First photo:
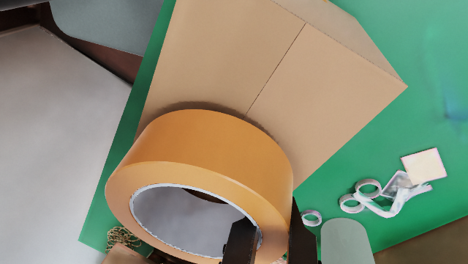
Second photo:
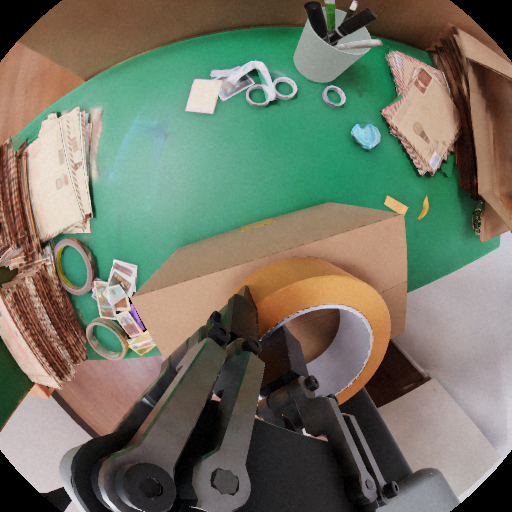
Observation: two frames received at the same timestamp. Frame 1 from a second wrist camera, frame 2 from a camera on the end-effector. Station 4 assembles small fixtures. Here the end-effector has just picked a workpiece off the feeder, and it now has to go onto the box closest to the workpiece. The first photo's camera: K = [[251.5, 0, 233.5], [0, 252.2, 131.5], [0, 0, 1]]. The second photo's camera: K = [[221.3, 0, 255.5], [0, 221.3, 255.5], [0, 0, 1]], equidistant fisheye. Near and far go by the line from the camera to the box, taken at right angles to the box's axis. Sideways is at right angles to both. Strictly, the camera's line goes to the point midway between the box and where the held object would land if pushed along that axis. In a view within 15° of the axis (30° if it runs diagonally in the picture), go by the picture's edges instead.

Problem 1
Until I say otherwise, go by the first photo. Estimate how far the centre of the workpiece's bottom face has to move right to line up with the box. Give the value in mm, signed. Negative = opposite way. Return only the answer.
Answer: -2
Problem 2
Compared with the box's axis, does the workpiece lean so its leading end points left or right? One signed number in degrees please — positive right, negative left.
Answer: -2.0
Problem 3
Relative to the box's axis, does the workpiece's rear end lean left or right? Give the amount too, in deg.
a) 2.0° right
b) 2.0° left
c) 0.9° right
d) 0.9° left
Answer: a
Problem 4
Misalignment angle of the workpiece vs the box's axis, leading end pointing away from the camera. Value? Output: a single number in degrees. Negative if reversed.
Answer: -4.8
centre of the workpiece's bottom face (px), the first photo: (213, 172)
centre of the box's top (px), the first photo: (213, 162)
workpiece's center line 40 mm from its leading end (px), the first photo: (195, 223)
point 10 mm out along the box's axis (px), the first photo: (209, 172)
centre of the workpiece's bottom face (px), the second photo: (294, 330)
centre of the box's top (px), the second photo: (292, 326)
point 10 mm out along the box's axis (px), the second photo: (295, 333)
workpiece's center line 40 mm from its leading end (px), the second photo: (313, 363)
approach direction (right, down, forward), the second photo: [-0.08, -0.28, 0.96]
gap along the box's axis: 8 mm
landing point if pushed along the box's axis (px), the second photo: (291, 324)
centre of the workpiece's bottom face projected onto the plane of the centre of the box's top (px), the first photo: (216, 164)
